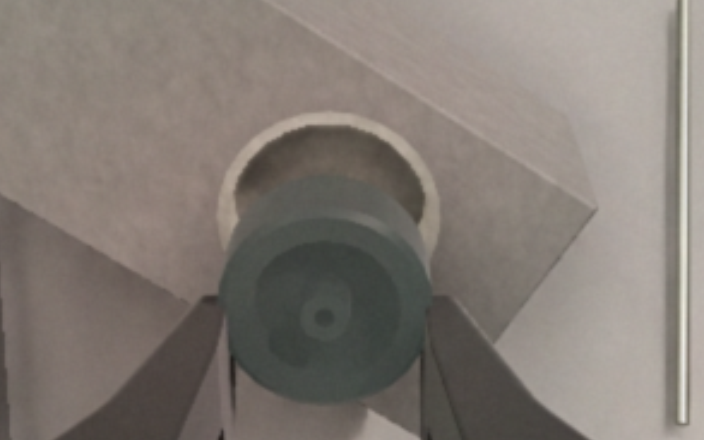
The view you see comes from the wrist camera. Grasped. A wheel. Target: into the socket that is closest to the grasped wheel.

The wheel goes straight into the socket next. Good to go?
Yes. It's lined up and straight, so slide it straight in.
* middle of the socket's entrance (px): [328, 218]
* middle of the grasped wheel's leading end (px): [326, 269]
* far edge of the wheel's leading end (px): [322, 363]
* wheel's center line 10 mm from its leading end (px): [324, 308]
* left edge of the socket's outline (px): [229, 214]
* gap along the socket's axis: 14.2 mm
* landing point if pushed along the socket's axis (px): [328, 218]
